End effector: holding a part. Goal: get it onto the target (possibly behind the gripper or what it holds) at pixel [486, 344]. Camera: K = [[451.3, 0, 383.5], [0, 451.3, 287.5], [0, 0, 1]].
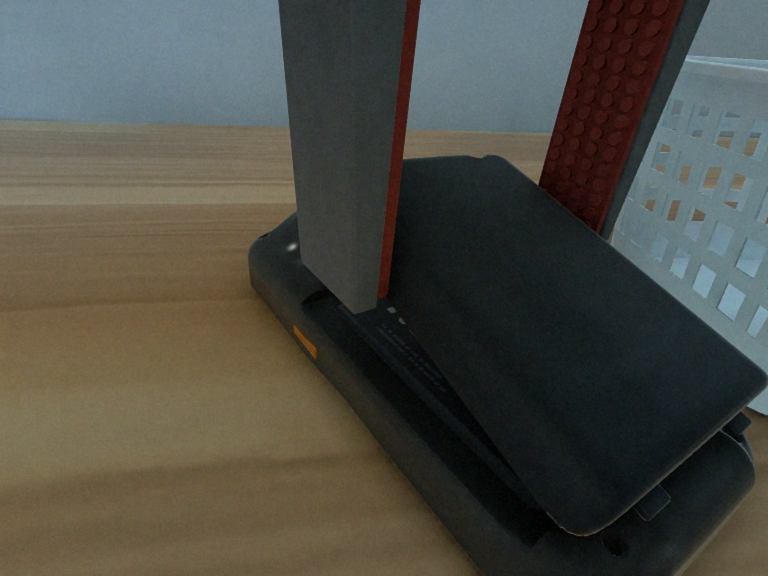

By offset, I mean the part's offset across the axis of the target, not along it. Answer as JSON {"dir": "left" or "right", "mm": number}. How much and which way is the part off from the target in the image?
{"dir": "right", "mm": 5.7}
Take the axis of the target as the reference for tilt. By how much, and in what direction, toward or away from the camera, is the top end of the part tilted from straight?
9° toward the camera
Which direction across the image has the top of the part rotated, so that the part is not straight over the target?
Right
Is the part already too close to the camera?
Yes
